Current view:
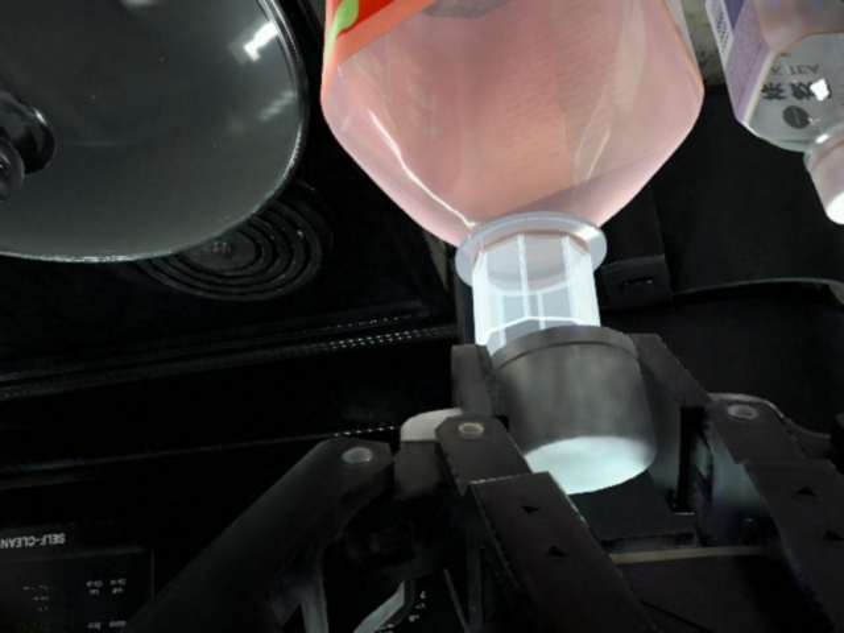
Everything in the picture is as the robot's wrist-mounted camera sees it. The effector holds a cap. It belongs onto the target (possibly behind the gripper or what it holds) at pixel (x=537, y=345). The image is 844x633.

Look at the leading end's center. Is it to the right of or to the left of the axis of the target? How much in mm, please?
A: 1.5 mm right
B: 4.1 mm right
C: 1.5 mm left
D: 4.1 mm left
B

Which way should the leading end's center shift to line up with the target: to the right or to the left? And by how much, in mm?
4.1 mm left

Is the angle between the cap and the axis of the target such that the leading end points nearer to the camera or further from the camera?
Further

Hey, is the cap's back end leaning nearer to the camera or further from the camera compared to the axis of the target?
Nearer

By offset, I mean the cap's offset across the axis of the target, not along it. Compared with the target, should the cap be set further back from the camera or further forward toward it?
Further forward

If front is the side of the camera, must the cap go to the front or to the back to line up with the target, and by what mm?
To the front, 1.4 mm.

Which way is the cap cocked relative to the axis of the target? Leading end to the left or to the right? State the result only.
Left

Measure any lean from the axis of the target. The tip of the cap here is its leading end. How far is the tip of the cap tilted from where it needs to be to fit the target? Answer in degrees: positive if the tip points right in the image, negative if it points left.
-4°

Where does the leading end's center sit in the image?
[558, 363]

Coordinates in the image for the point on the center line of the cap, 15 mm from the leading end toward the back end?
[571, 428]

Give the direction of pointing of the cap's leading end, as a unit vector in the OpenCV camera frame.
[-0.07, -0.82, 0.57]

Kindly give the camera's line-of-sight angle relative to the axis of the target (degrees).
64

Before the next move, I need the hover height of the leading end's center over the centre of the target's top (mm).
4.1

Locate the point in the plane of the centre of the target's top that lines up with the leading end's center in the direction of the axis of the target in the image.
[556, 346]

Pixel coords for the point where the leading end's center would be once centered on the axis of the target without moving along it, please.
[538, 362]

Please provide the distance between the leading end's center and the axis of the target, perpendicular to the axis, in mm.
4.3
